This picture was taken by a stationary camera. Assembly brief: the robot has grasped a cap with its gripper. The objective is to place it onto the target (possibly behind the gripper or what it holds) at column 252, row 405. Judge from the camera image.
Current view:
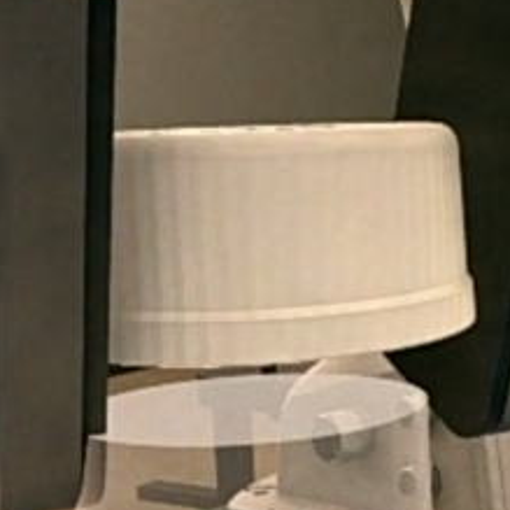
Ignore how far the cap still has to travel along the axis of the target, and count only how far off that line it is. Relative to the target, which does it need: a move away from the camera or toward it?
toward
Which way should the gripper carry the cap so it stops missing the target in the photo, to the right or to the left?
It should carry it to the left.
